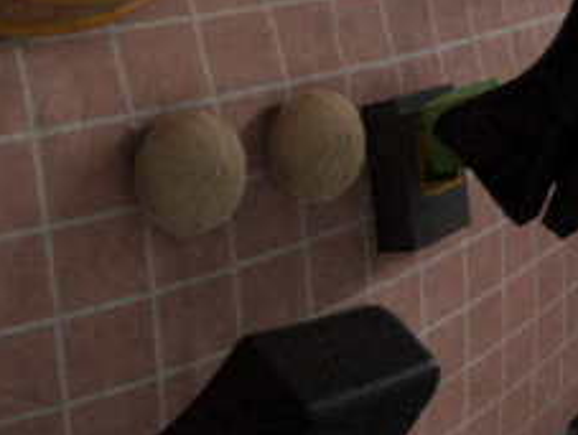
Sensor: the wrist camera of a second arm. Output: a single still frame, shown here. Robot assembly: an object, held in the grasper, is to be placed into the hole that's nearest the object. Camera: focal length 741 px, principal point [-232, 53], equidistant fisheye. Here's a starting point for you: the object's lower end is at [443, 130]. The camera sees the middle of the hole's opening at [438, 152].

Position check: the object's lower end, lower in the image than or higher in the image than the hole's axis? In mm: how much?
Higher, 10 mm

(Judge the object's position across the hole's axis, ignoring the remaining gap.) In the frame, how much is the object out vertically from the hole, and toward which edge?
10 mm, toward the top edge

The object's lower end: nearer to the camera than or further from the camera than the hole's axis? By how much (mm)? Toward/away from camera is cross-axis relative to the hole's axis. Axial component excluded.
Can't tell exactly from this view: probably between 7 mm nearer and 4 mm further. I'd look again from closer, or from another side.

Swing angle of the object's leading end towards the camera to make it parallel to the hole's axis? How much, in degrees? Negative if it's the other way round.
0.3

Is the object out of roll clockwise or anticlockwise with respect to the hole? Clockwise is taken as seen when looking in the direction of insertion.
Anticlockwise

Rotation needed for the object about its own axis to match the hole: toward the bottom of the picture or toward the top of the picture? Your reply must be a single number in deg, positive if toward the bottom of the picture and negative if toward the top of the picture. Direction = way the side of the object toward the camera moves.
-7.5

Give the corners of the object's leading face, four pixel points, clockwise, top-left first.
[419, 108], [451, 89], [465, 152], [433, 173]

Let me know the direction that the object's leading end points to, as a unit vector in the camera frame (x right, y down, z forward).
[-0.03, 0.20, 0.98]

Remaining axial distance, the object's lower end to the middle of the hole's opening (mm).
7 mm

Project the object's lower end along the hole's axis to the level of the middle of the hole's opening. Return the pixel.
[433, 132]
